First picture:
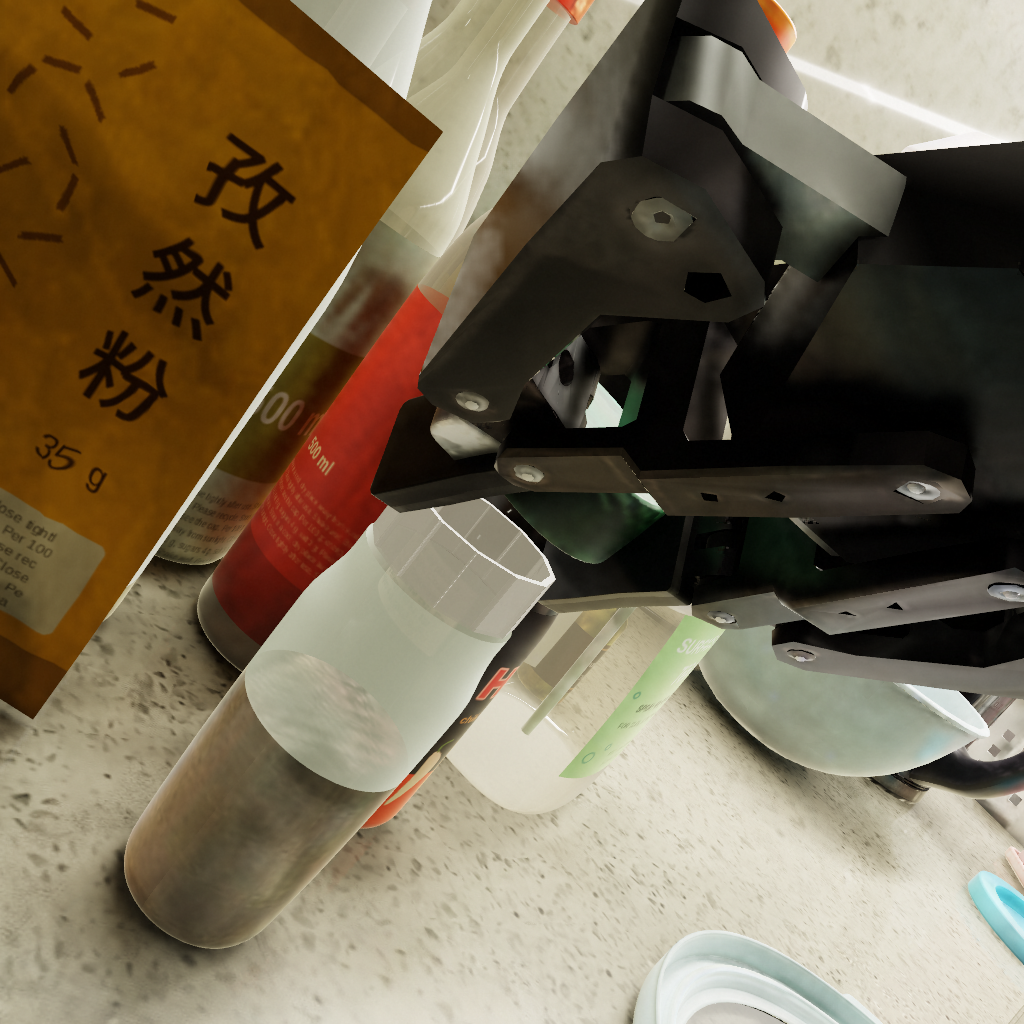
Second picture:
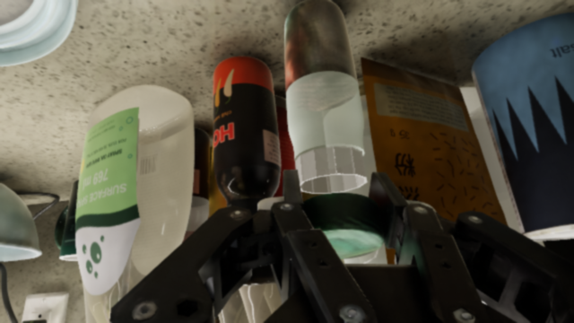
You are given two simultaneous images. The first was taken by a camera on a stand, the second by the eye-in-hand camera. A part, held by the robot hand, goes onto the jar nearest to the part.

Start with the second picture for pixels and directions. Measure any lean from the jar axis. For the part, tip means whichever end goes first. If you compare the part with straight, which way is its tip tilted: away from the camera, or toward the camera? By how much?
Away from the camera, 14 degrees
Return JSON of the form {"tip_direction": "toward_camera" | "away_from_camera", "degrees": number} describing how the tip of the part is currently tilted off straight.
{"tip_direction": "away_from_camera", "degrees": 14}
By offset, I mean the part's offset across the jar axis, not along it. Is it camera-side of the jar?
Yes.
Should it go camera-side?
No.
